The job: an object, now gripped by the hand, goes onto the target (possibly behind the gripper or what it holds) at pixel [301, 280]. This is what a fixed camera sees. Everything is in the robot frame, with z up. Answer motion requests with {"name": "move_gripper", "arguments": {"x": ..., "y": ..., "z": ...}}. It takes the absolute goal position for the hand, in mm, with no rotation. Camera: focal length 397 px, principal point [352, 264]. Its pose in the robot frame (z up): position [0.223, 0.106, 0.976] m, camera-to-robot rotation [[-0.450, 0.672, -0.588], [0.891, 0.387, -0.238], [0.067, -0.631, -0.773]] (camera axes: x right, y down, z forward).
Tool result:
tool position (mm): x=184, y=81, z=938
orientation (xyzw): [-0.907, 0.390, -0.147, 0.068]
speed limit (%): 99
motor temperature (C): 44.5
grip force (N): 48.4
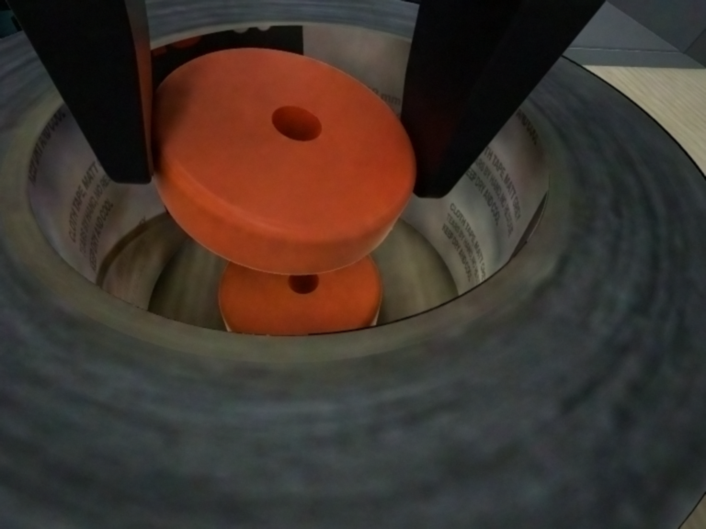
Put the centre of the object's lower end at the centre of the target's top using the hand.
{"name": "move_gripper", "arguments": {"x": 180, "y": 80, "z": 906}}
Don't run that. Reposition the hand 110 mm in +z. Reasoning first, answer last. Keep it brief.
Now at x=184, y=81, z=938
Move by x=0, y=0, z=110
x: 184 + 0 = 184
y: 81 + 0 = 81
z: 938 + 110 = 1048
Answer: {"name": "move_gripper", "arguments": {"x": 184, "y": 81, "z": 1048}}
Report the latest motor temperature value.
44.5 C
